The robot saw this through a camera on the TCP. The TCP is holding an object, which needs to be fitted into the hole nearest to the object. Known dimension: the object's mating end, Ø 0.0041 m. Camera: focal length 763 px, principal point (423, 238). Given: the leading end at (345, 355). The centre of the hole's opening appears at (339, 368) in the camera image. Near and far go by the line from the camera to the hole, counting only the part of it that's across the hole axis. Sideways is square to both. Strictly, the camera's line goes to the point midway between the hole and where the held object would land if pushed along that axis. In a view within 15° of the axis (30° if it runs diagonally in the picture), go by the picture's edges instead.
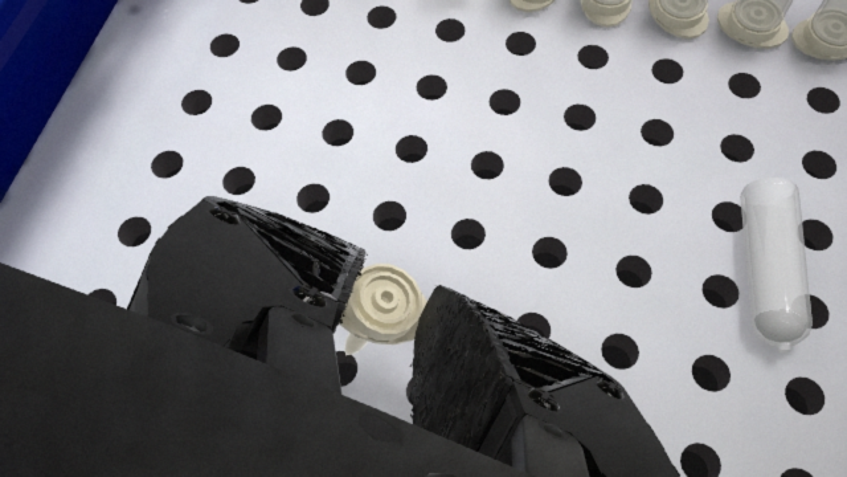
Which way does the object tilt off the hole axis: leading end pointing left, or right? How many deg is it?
left, 20 degrees
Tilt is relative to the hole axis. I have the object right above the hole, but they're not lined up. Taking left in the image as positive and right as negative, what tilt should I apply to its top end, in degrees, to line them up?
20°
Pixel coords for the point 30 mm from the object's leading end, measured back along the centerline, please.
(376, 311)
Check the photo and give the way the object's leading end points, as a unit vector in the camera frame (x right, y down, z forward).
[-0.32, 0.46, 0.83]
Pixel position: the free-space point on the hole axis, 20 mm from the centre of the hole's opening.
(328, 346)
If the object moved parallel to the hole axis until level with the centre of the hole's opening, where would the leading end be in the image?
(351, 367)
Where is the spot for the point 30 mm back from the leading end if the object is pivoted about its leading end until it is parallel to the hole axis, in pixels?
(328, 316)
